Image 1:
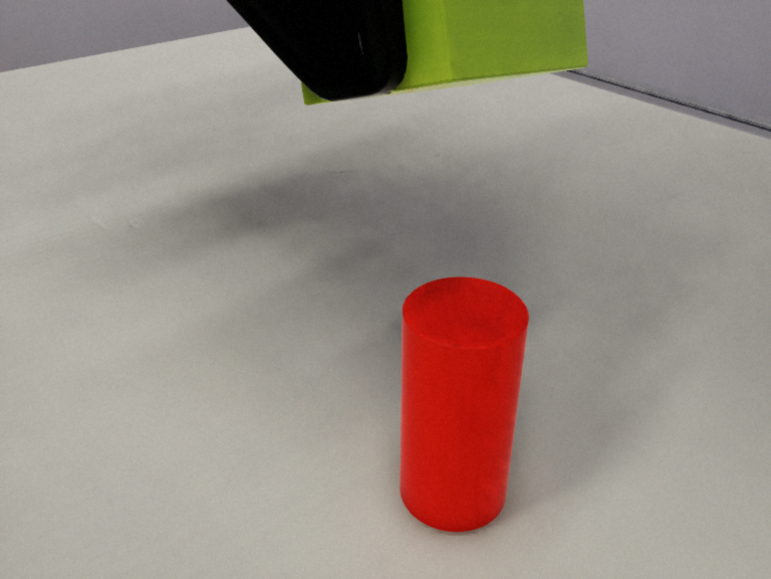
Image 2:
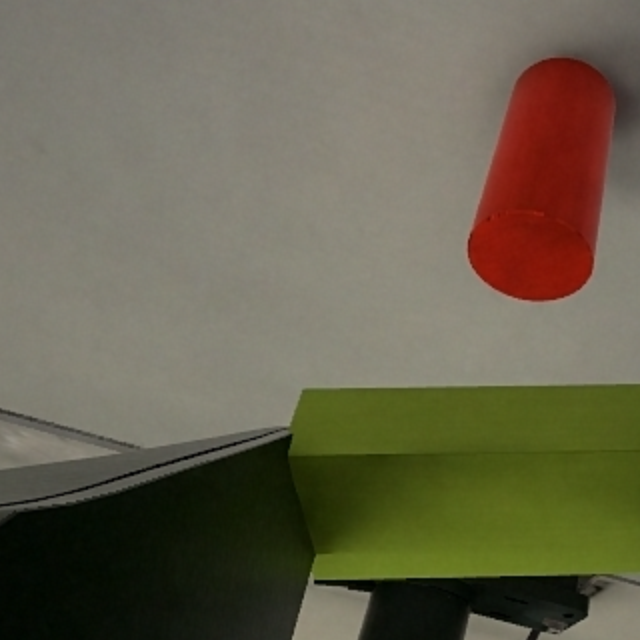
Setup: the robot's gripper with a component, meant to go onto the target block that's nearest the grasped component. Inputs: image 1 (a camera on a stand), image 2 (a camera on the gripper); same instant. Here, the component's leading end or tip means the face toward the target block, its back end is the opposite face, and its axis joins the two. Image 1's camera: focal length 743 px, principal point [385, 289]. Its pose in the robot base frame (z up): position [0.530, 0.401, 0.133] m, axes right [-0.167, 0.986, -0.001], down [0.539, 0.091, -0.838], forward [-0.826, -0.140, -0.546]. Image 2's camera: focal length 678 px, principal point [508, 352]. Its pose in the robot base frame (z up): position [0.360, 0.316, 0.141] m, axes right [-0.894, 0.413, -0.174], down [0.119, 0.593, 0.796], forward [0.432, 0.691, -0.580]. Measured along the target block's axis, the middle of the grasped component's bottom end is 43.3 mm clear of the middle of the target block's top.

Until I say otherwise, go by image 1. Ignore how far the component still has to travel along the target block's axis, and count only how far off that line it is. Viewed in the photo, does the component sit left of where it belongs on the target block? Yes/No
Yes

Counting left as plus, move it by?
-3 mm

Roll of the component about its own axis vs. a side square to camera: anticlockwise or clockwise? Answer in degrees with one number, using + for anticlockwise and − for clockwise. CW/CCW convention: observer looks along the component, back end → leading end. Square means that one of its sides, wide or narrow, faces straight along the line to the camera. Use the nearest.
-29.0

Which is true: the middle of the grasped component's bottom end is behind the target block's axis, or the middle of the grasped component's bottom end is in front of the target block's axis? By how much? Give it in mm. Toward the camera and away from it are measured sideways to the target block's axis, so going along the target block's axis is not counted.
Behind, 2 mm

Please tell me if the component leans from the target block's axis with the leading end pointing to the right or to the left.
Right

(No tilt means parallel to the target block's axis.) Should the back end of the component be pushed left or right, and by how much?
Right, 10.0°

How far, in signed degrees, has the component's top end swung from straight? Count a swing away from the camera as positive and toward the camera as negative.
+18.3°
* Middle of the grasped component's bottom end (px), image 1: [460, 84]
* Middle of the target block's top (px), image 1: [465, 309]
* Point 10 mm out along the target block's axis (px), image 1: [468, 265]
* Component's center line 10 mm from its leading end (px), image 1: [453, 21]
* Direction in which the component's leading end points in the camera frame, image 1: [0.14, 0.96, 0.24]
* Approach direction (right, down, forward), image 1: [0.00, 0.84, 0.55]
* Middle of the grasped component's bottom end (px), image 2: [485, 450]
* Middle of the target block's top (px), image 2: [529, 260]
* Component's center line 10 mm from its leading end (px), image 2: [485, 502]
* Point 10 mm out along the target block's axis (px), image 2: [520, 299]
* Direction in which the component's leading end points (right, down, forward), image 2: [-0.03, -0.60, 0.80]
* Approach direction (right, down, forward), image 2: [0.17, -0.80, 0.58]
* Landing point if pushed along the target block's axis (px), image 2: [530, 246]
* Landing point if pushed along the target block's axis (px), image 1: [448, 302]
